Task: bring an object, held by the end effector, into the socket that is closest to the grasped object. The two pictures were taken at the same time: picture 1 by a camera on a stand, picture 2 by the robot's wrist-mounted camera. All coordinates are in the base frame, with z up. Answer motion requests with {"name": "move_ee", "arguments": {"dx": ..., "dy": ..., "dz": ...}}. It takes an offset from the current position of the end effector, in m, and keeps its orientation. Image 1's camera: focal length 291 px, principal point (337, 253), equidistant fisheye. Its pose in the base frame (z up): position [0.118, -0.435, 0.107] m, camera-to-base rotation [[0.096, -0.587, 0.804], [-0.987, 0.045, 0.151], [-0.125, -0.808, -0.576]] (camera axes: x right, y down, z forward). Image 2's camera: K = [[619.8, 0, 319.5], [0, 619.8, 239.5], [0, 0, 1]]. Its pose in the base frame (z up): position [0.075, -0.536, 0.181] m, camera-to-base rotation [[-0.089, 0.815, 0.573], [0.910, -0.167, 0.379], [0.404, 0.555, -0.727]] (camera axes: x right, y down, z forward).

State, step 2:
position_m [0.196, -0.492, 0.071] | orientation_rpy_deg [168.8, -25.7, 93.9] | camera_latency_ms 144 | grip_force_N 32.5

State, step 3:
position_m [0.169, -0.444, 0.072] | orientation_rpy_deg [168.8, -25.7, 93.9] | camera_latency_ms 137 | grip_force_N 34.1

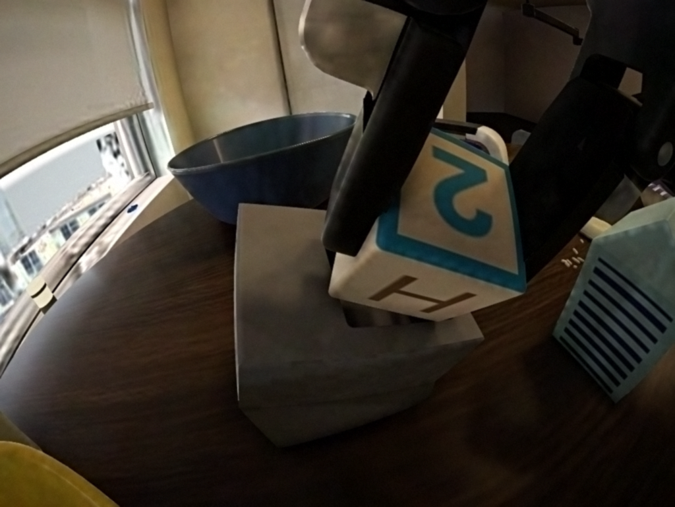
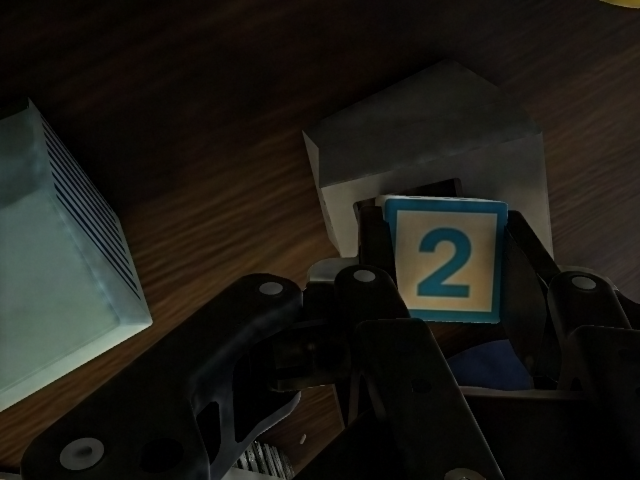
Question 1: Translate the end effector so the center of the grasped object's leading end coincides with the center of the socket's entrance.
{"name": "move_ee", "arguments": {"dx": 0.001, "dy": 0.002, "dz": -0.008}}
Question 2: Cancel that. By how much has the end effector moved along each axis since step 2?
[-0.027, 0.048, 0.001]
